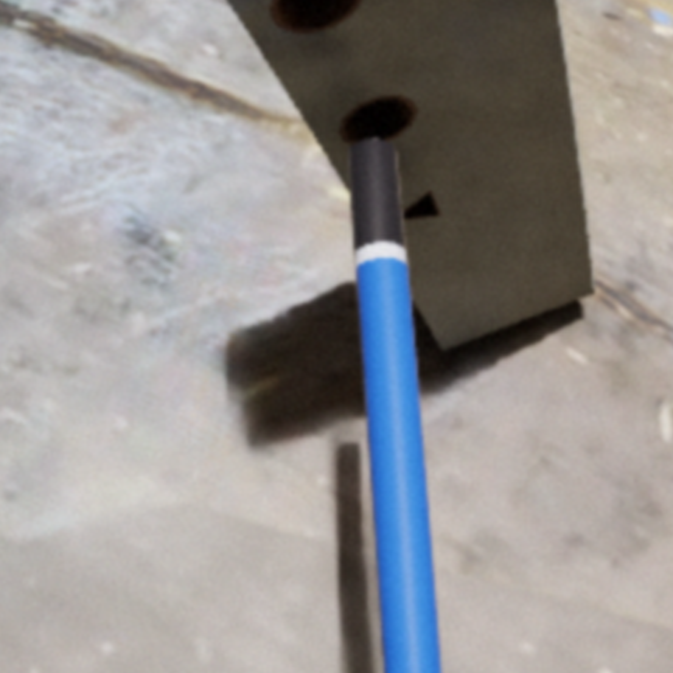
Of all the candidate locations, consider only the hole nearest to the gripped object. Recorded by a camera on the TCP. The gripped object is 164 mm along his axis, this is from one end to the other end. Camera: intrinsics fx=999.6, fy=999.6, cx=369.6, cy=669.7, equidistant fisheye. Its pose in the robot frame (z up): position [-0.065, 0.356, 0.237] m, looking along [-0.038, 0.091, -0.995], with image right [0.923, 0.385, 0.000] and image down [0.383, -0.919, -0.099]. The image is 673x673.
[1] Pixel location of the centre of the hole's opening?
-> (378, 121)

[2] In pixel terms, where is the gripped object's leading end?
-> (371, 145)

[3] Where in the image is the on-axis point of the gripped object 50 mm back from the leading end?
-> (396, 446)

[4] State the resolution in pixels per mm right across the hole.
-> 6.3

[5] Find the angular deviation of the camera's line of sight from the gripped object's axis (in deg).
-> 54.8°

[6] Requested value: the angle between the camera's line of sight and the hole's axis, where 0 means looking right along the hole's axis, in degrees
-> 55.3°

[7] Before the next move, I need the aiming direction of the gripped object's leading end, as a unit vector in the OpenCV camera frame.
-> [-0.07, -0.99, 0.09]

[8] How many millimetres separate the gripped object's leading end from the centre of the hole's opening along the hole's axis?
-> 5.6 mm

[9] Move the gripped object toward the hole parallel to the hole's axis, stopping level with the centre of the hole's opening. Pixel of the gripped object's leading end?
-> (359, 118)

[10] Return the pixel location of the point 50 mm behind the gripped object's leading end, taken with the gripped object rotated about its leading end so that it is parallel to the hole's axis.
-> (486, 429)

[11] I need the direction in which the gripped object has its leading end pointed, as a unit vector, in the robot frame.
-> [-0.45, 0.89, 0.01]

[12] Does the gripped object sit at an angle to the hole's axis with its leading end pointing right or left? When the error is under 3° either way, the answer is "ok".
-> right

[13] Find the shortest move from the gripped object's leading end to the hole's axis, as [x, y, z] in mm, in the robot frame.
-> [2.3, 2.0, -2.0]

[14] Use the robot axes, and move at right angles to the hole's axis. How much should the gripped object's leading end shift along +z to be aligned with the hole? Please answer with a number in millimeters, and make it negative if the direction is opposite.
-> -2.0

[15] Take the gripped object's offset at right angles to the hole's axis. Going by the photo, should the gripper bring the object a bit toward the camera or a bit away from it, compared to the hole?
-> A bit away from the camera, 2.7 mm.

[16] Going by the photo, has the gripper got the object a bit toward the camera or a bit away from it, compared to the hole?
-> A bit toward the camera, 2.7 mm.

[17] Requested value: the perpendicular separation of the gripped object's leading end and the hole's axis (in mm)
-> 3.7 mm
